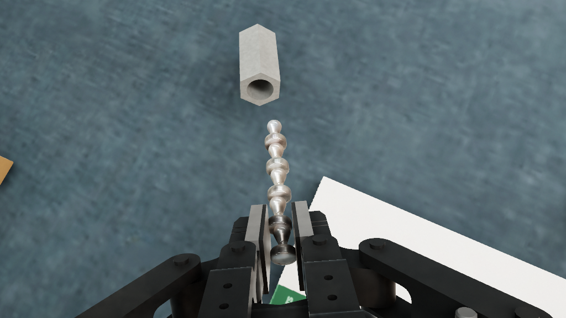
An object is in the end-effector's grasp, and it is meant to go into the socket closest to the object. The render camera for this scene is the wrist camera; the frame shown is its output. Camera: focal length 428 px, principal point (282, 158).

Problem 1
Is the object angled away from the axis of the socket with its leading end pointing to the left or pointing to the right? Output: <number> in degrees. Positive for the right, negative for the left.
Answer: 1
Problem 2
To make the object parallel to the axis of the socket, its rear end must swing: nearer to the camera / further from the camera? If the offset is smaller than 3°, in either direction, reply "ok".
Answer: ok
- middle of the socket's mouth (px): (260, 89)
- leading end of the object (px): (274, 123)
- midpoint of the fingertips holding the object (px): (281, 230)
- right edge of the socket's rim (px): (273, 88)
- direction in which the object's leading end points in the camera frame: [-0.06, -0.78, 0.63]
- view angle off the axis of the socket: 42°
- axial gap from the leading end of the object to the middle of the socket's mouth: 2.65 cm
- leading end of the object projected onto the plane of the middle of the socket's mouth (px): (271, 89)
